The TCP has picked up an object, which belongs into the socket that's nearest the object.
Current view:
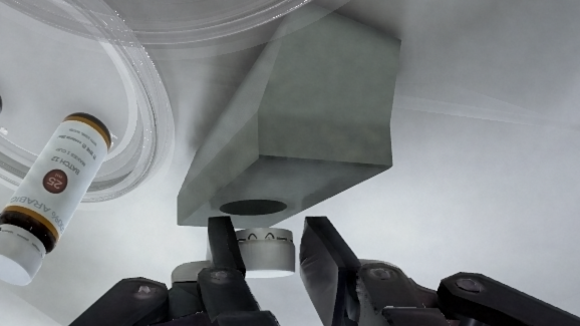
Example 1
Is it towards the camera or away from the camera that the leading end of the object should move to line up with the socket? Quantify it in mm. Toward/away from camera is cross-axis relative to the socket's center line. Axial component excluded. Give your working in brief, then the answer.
Leading end at [260, 233], socket at [252, 207]
Gap along the axis ≈ 10.6 mm
Pushed straight in, it lands at [259, 202]
Its miss has a component of 5.2 px towards the camera
Scale that way ≈ 0.71 px/mm
Offset = 5.2 / 0.71 = 7.3 mm
Final answer: away, 7.3 mm

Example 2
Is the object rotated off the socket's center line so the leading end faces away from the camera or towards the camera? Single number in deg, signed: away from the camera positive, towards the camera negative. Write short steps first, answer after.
If it were straight, the object would be seen about 79° from end-on
It's seen about 79° from end-on
Its tail end leans 79 - 79 = 0°
Final answer: 0
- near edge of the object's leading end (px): [260, 227]
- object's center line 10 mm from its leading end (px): [261, 263]
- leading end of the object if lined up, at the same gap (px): [253, 237]
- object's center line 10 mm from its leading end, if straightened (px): [261, 263]
